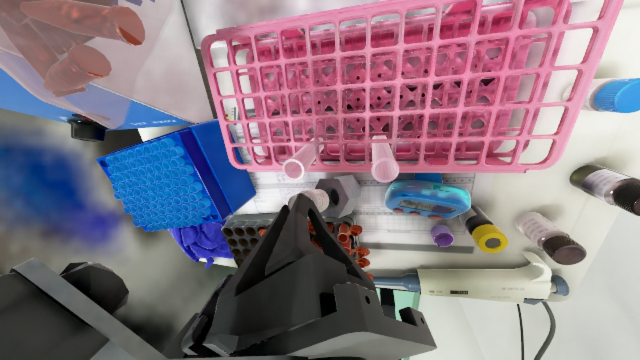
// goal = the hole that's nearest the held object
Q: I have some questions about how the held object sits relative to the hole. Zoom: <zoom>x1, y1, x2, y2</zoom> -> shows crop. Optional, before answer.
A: <zoom>270, 140, 370, 240</zoom>
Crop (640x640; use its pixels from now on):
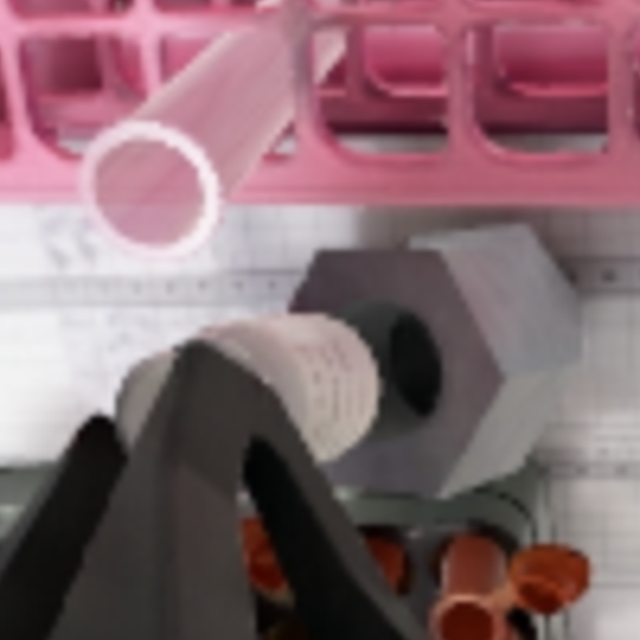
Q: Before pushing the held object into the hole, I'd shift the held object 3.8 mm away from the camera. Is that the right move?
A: Not yet. That move goes the wrong way. Swing the held object's rear end 4.6° away from the camera, pivoting on its leading end. Move the held object 3.8 mm toward the camera. Then guide it straight in.
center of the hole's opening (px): (376, 370)
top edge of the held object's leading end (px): (304, 314)
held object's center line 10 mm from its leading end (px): (286, 391)
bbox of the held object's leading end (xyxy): [255, 314, 381, 455]
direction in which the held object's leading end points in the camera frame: [0.45, 0.00, 0.89]
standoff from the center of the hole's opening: 12.3 mm
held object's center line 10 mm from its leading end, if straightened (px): (281, 391)
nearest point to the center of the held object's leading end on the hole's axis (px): (337, 377)
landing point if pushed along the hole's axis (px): (357, 377)
